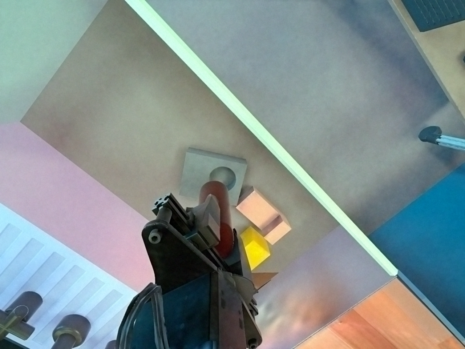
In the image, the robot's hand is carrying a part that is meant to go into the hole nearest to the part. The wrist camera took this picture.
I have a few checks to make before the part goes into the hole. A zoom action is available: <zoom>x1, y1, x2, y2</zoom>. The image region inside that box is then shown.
<zoom>180, 150, 280, 250</zoom>
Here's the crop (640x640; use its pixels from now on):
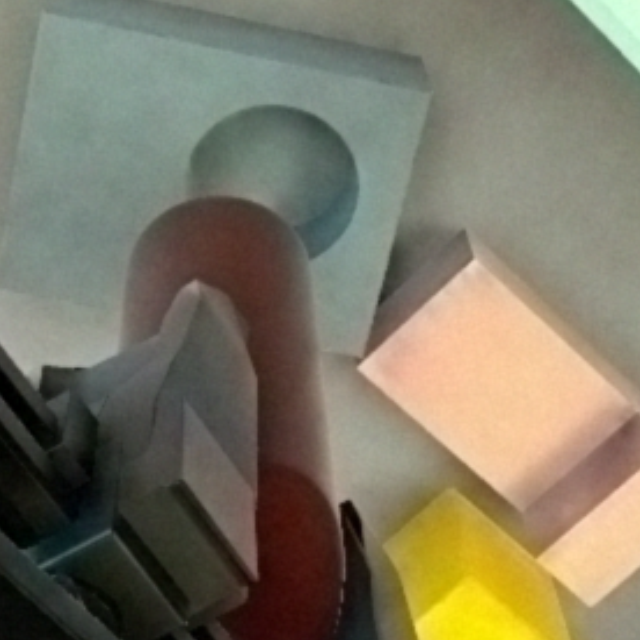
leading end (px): (219, 277)
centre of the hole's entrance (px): (271, 188)
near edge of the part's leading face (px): (220, 193)
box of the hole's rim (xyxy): [184, 104, 359, 268]
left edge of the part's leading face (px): (126, 276)
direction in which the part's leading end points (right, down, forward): [-0.07, -0.40, 0.92]
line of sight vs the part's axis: 28°
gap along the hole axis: 26 mm
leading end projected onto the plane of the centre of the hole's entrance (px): (223, 210)
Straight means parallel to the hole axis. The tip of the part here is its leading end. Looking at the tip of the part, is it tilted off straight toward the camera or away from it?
Toward
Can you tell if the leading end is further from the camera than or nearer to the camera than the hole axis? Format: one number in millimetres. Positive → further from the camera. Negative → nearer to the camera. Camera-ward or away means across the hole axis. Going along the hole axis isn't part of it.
4
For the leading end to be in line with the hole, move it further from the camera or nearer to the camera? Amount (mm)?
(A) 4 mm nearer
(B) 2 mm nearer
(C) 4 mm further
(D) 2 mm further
A
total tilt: 4°
